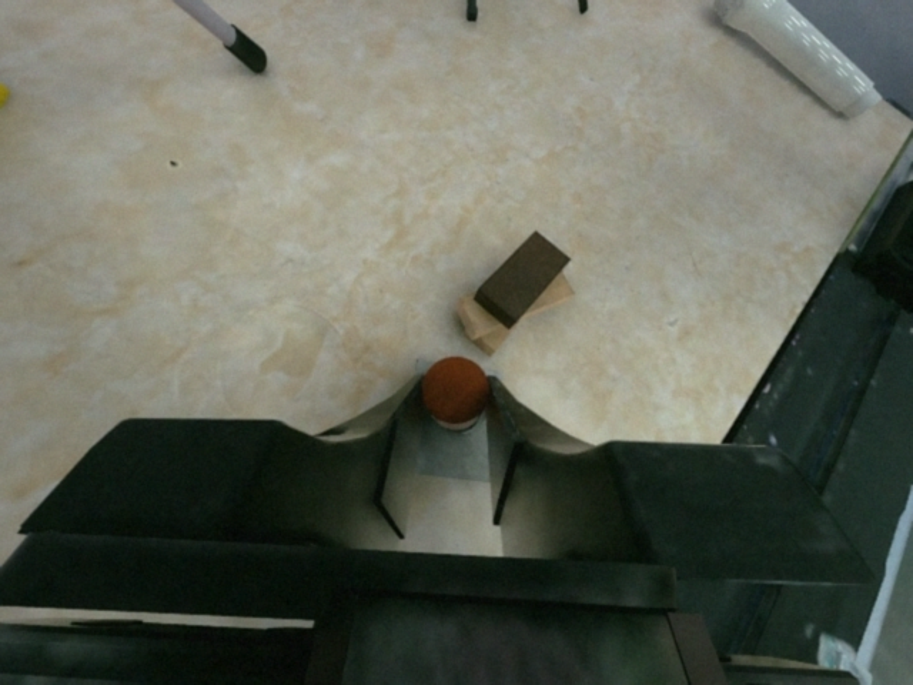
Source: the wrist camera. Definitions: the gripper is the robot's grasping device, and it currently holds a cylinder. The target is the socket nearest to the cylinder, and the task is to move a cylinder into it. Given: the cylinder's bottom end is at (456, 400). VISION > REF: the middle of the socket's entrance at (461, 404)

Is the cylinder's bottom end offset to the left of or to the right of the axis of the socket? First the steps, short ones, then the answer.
Leading end at (456, 400), socket at (461, 404)
Gap along the axis ≈ 8.7 mm
Pushed straight in, it lands at (453, 402)
Its miss has a component of 7.6 px left
Scale that way ≈ 1.78 px/mm
Offset = 7.6 / 1.78 = 4.3 mm
=> Left
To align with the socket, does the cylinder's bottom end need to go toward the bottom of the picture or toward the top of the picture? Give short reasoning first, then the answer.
Leading end at (456, 400), socket at (461, 404)
Gap along the axis ≈ 8.7 mm
Pushed straight in, it lands at (453, 402)
Its miss has a component of 2.2 px toward the top of the picture
Scale that way ≈ 1.83 px/mm
Offset = 2.2 / 1.83 = 1.2 mm
=> Down
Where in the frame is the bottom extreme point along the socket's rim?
(461, 433)
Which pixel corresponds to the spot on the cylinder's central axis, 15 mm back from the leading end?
(455, 394)
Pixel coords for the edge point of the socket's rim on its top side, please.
(461, 377)
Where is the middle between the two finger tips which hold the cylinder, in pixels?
(456, 372)
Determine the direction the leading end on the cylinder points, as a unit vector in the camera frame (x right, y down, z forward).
[0.01, 0.37, 0.93]
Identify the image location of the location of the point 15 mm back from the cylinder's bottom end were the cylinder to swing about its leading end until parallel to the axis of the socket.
(460, 397)
